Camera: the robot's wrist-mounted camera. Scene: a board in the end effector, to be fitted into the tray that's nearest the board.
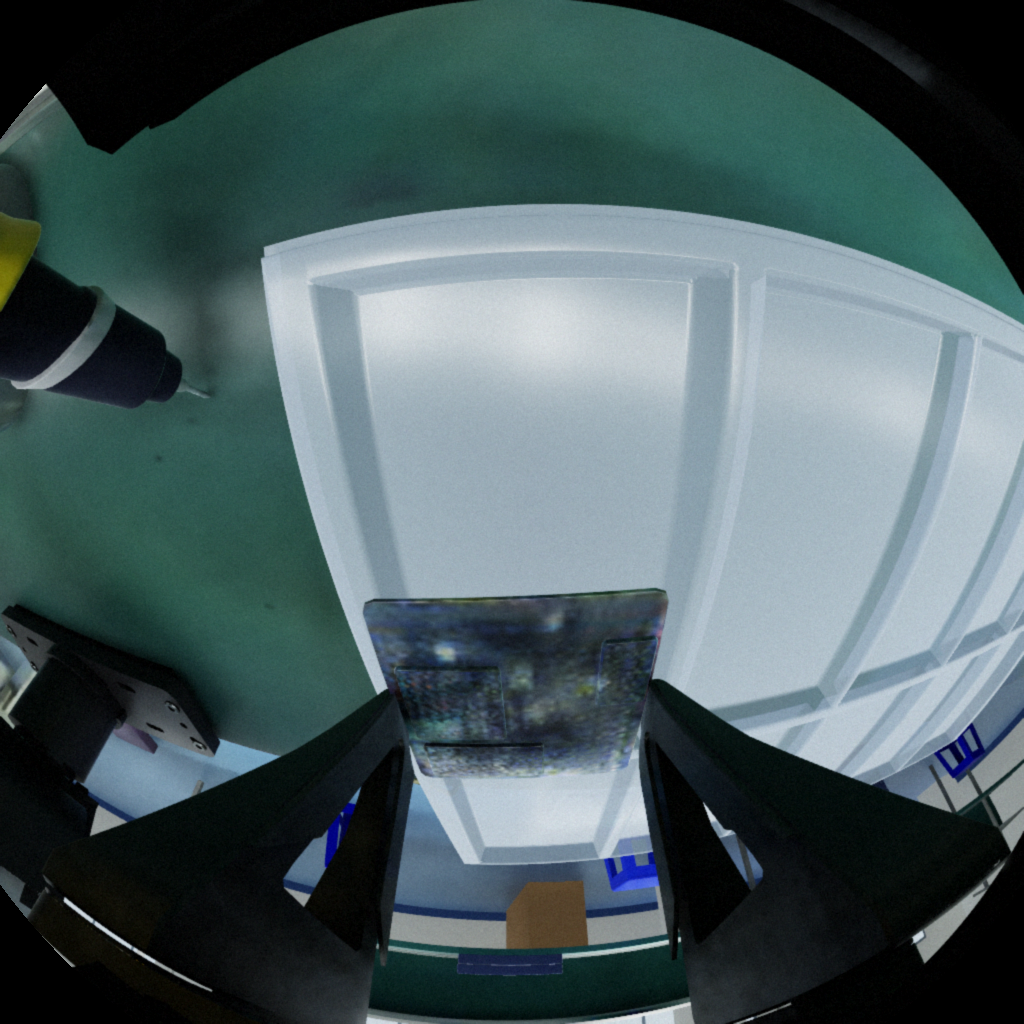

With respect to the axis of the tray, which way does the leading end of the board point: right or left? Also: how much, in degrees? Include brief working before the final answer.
Leading end at (520, 707)
10 mm back along its center line: (521, 743)
If it were straight, that would be at (521, 744)
The difference has a component of 0.0 px left
At about 4.74 px/mm, that's 0.0 / 4.74 = 0.0 mm
Its tail end leans asin(0.0 / 10) = 0° that way
So: 0°
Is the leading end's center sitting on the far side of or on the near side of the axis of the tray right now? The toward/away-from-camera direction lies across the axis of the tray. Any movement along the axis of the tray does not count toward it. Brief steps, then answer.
Leading end at (520, 707), tray at (538, 608)
Gap along the axis ≈ 29.6 mm
Pushed straight in, it lands at (518, 620)
Its miss has a component of 10.8 px to the far side
Scale that way ≈ 2.66 px/mm
Offset = 10.8 / 2.66 = 4.1 mm
So: far side
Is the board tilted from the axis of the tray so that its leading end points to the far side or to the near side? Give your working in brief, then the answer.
If it were straight, the board would be seen about 55° from end-on
It's seen about 53° from end-on
Its tail end leans 55 - 53 = 2° to the near side, so its leading end points to the far side
So: far side
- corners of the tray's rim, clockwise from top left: (311, 282), (736, 267), (644, 750), (433, 760)
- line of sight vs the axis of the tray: 42°
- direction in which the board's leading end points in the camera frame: [0.00, -0.45, 0.89]
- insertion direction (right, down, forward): [0.00, -0.49, 0.87]
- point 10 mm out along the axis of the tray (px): (539, 634)
